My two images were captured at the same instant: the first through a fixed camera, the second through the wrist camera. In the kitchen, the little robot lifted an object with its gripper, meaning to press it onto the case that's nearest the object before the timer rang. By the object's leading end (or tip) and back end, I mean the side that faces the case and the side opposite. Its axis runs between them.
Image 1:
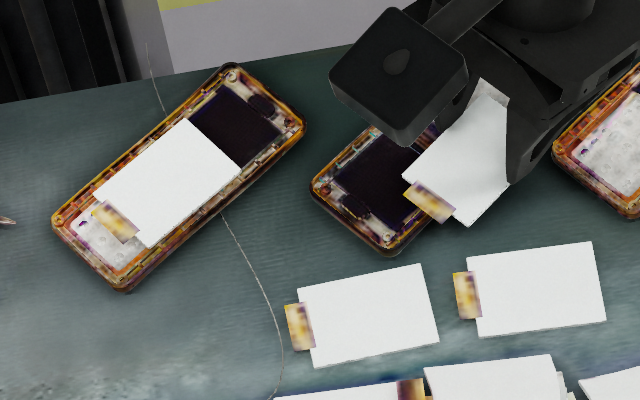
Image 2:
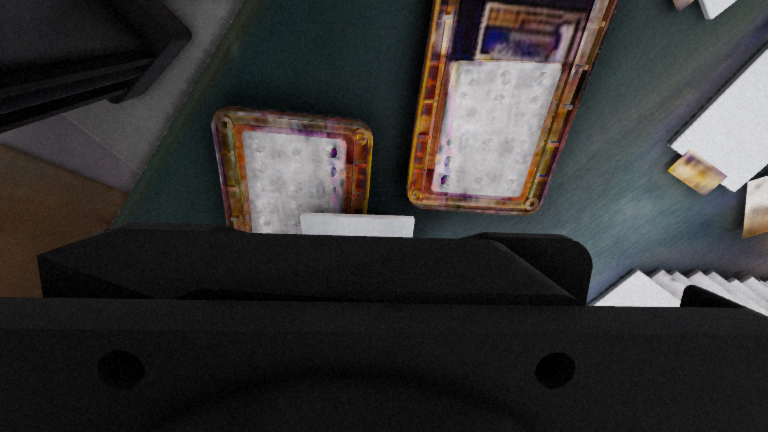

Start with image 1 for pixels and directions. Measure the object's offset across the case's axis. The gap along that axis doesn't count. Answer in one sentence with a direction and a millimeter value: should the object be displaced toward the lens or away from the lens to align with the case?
It should be displaced 17 mm away from the lens.

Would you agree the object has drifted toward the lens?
Yes

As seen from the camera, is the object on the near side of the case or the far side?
near

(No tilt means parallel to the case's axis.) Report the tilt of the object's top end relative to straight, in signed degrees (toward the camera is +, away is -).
+2°

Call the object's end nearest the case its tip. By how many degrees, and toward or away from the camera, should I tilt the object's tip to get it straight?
2 degrees, toward the camera.

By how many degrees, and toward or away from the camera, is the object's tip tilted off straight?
2 degrees, away from the camera.

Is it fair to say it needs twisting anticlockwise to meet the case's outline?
No

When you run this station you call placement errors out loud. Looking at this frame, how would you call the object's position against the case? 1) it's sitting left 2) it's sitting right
2
